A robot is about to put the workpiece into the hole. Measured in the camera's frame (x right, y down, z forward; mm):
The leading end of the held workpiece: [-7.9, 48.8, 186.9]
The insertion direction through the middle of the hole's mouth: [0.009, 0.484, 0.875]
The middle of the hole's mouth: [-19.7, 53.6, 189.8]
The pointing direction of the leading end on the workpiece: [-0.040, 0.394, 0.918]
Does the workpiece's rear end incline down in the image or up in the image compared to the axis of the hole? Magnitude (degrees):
down, 6 degrees
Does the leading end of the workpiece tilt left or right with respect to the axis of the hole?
left
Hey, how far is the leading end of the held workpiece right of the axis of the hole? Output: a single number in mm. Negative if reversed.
11.8
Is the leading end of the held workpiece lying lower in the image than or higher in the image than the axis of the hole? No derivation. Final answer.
higher
